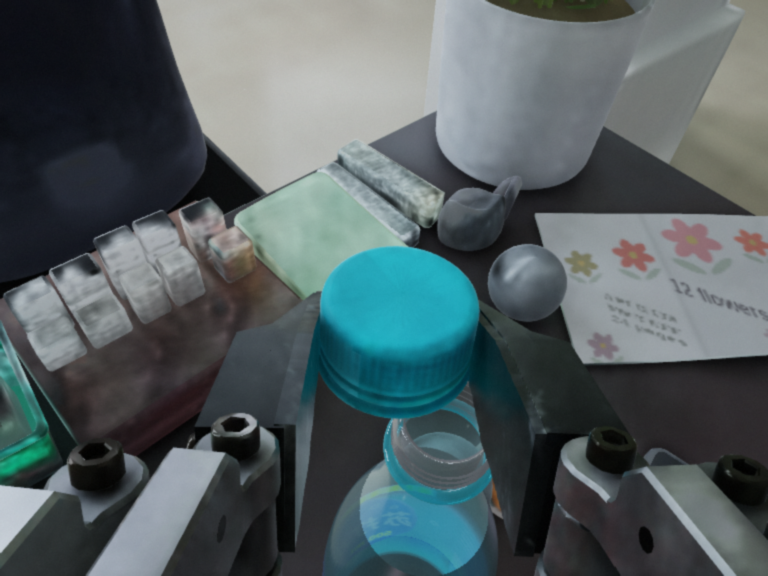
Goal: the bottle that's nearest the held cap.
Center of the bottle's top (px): (448, 418)
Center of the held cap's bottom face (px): (394, 352)
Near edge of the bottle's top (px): (440, 466)
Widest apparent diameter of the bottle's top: 103 px
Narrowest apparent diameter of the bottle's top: 90 px
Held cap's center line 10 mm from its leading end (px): (398, 320)
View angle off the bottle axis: 29 degrees
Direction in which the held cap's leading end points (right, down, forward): [-0.06, 0.71, 0.70]
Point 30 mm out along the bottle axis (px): (467, 348)
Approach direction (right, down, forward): [-0.05, 0.64, 0.77]
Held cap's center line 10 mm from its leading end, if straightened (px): (397, 324)
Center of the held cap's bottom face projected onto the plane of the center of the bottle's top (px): (387, 412)
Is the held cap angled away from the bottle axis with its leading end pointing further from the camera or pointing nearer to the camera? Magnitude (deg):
6 degrees nearer
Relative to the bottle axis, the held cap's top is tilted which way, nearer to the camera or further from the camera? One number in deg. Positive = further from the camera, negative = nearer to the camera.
6
